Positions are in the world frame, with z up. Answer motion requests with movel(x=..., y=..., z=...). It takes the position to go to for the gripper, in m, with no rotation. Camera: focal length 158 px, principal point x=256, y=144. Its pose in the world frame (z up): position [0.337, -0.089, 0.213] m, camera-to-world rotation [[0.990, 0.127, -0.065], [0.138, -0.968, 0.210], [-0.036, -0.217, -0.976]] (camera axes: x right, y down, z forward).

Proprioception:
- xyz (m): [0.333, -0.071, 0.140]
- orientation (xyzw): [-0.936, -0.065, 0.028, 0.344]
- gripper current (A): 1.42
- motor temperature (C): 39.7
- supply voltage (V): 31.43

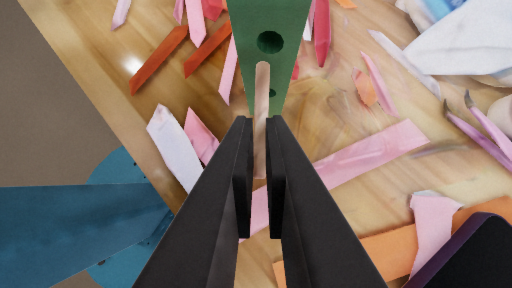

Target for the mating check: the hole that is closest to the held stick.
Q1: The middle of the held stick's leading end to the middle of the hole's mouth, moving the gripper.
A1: movel(x=0.335, y=-0.063, z=0.144)
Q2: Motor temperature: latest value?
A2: 39.7 C
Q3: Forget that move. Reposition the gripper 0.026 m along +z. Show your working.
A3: Now at [0.333, -0.071, 0.140]
Move by [0.000, 0.000, 0.026]
x: 0.333 + 0.000 = 0.333
y: -0.071 + 0.000 = -0.071
z: 0.140 + 0.026 = 0.166
=> movel(x=0.333, y=-0.071, z=0.166)
